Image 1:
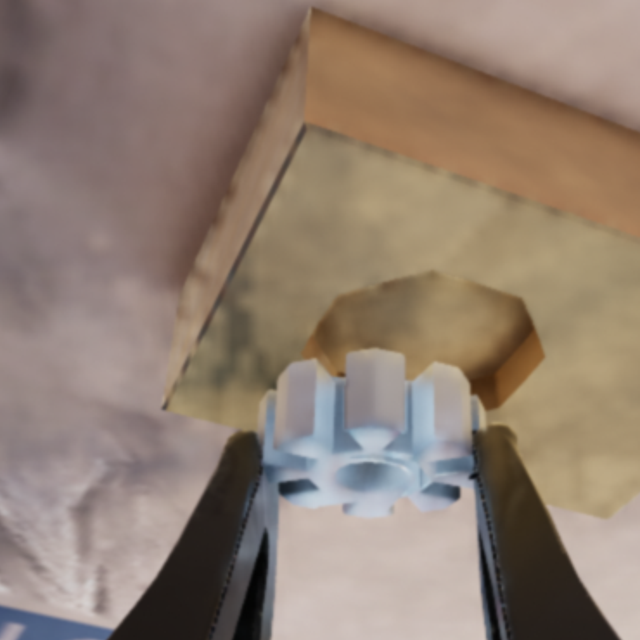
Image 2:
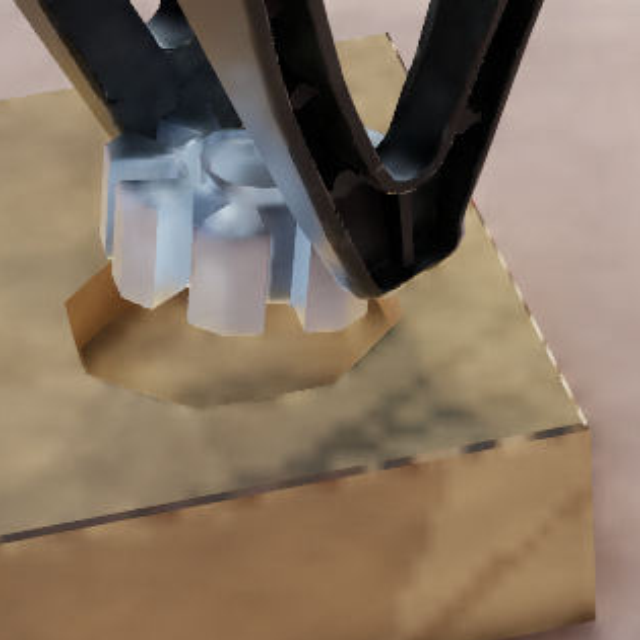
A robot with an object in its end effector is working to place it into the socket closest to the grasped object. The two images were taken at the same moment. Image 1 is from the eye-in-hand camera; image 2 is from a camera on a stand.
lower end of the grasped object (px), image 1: [372, 401]
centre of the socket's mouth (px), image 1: [423, 355]
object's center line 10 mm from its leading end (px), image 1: [371, 464]
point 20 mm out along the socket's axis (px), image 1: [428, 464]
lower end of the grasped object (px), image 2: [252, 265]
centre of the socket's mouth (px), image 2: [232, 308]
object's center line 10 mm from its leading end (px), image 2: [258, 180]
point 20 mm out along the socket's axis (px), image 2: [215, 151]
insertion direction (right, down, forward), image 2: [0.07, 0.80, 0.60]
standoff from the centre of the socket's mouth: 10.4 mm
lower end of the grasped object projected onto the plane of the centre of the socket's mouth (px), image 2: [260, 345]
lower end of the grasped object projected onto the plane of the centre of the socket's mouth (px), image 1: [371, 347]

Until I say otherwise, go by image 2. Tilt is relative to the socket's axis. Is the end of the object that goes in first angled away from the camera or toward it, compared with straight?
toward

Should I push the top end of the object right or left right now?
Left

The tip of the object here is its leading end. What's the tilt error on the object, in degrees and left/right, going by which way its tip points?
9° left

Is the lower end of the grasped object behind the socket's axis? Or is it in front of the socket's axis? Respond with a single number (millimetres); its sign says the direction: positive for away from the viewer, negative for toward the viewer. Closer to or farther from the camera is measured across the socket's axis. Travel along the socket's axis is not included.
-7.8

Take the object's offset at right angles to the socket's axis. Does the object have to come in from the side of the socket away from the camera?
No
